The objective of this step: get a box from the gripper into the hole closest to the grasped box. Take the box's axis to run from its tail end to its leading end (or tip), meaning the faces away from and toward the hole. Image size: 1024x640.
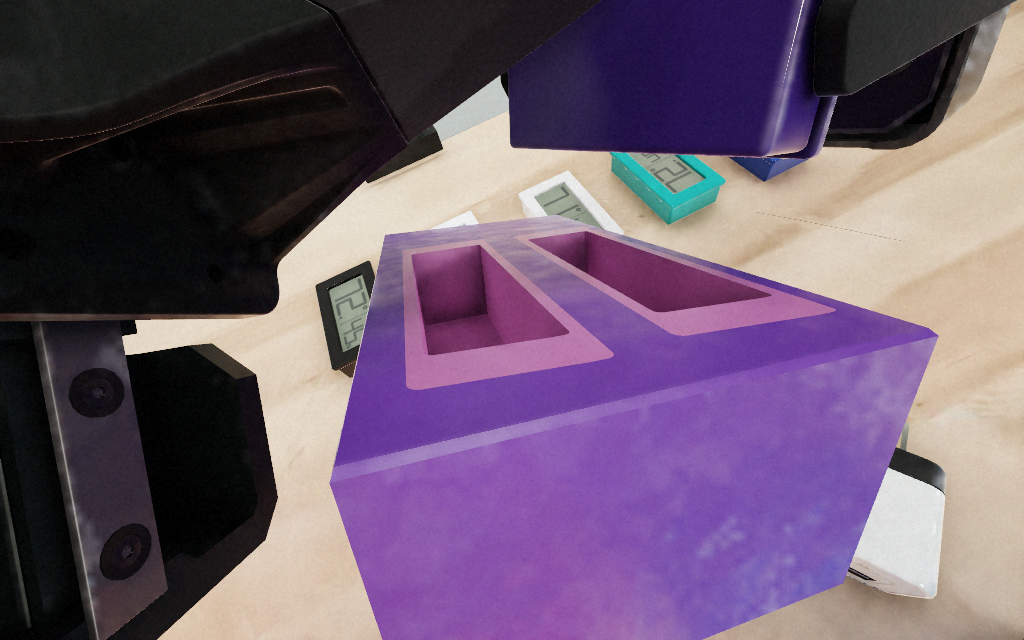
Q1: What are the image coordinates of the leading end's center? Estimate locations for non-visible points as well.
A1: (626, 155)

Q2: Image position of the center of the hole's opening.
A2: (610, 258)

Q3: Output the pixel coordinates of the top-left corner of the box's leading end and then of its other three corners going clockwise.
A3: (507, 153), (555, 149), (820, 158), (771, 167)

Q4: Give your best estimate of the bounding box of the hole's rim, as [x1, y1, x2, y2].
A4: [525, 231, 774, 316]

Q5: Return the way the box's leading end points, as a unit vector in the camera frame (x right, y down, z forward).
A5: [0.03, 0.89, 0.45]

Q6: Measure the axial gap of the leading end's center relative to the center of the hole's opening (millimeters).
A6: 19.1 mm

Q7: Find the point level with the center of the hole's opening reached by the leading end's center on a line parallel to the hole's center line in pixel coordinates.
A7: (622, 255)

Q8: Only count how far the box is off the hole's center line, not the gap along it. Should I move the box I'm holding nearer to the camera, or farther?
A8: I should move it nearer.

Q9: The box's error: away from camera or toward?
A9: Away from the camera.

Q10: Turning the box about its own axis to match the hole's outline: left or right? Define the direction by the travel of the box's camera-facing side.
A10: Left

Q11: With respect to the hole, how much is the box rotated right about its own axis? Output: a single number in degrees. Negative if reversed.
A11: 20

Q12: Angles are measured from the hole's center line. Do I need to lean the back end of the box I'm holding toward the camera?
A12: No.

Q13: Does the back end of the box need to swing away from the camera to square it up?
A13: Yes
